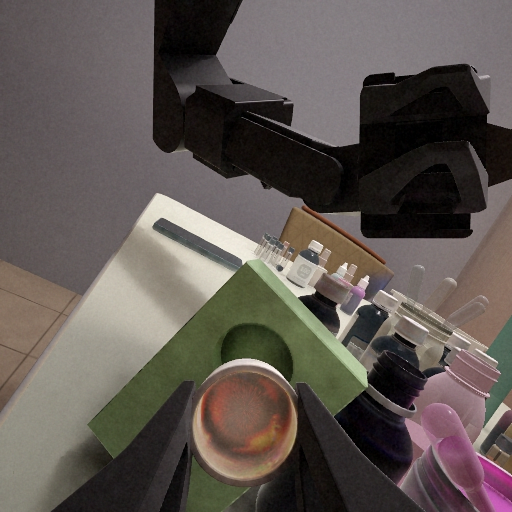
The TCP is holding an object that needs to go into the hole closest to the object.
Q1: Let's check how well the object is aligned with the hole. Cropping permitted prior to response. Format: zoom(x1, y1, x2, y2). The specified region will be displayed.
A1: zoom(180, 250, 430, 500)
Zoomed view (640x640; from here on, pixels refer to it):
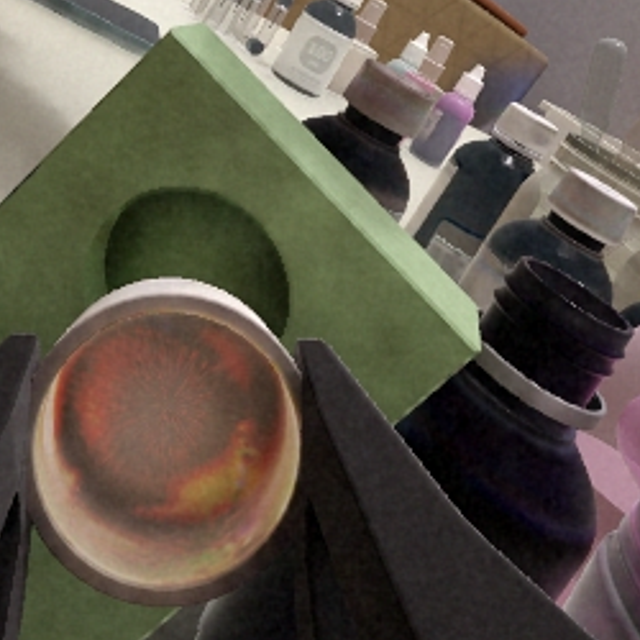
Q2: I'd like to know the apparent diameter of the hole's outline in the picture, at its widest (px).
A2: 217 px
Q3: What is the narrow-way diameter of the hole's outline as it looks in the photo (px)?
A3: 199 px
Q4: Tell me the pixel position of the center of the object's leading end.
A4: x=168, y=402
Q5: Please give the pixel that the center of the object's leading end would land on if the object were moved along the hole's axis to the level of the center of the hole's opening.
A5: x=230, y=310
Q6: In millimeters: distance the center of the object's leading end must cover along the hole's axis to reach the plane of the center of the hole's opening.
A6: 33.0 mm
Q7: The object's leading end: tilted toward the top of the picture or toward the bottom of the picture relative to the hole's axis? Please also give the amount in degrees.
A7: down, 7°
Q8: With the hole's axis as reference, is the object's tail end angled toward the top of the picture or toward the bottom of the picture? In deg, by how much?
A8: up, 7°
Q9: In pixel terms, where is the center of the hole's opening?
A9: x=183, y=292
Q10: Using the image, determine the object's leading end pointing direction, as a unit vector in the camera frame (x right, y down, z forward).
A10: [-0.02, 0.10, 0.99]
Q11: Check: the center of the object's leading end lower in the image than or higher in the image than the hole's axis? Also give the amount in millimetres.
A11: lower, 2.1 mm
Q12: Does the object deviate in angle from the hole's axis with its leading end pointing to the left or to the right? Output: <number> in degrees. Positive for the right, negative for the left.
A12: -15
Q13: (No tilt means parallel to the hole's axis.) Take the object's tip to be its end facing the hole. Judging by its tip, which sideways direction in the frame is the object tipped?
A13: Left
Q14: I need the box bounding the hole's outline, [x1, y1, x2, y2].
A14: [83, 185, 289, 398]
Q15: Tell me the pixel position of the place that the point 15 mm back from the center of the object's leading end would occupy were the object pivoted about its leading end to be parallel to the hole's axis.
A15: x=126, y=463
